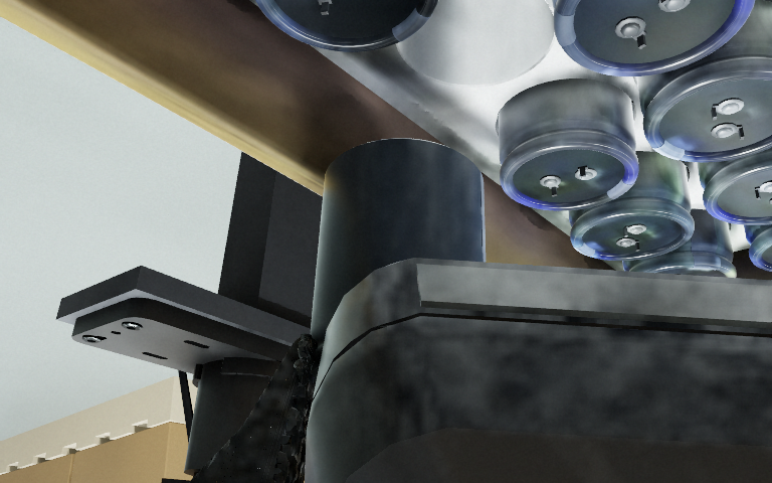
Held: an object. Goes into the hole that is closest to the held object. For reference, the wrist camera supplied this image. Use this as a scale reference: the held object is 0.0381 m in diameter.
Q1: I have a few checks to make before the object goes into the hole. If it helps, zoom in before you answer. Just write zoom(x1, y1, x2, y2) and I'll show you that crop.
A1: zoom(250, 10, 690, 450)
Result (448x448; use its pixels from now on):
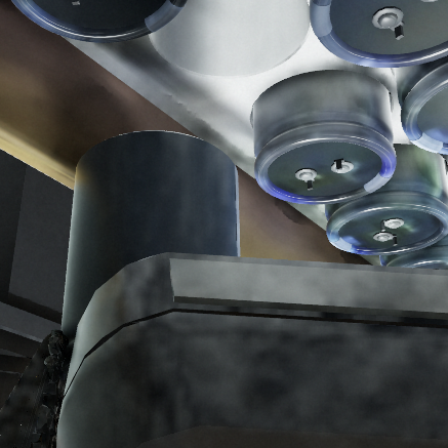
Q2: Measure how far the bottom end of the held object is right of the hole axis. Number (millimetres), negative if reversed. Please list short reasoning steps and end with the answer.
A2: Leading end at [156, 174], hole at [228, 27]
Gap along the axis ≈ 36.7 mm
Pushed straight in, it lands at [162, 52]
Its miss has a component of 65.1 px left
Scale that way ≈ 3.96 px/mm
Offset = 65.1 / 3.96 = 16.4 mm
Answer: -16.4
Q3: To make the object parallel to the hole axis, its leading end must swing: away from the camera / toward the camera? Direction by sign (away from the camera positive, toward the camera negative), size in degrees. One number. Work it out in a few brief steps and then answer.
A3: Leading end at [156, 174]
10 mm back along its center line: [155, 211]
If it were straight, that would be at [154, 211]
The difference has a component of 0.5 px toward the camera
At about 2.01 px/mm, that's 0.5 / 2.01 = 0.2 mm
Its rear end leans asin(0.2 / 10) = 1° that way, so its leading end points away from the camera
Answer: -1
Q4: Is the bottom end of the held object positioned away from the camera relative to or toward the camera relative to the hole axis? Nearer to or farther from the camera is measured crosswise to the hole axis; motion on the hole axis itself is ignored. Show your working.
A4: Leading end at [156, 174], hole at [228, 27]
Gap along the axis ≈ 36.7 mm
Pushed straight in, it lands at [162, 52]
Its miss has a component of 25.7 px away from the camera
Scale that way ≈ 2.68 px/mm
Offset = 25.7 / 2.68 = 9.6 mm
Answer: Away
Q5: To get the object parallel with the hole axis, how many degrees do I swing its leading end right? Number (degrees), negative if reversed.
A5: 1
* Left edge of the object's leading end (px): [76, 174]
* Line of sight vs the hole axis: 48°
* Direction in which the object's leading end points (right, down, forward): [0.04, -0.89, 0.46]
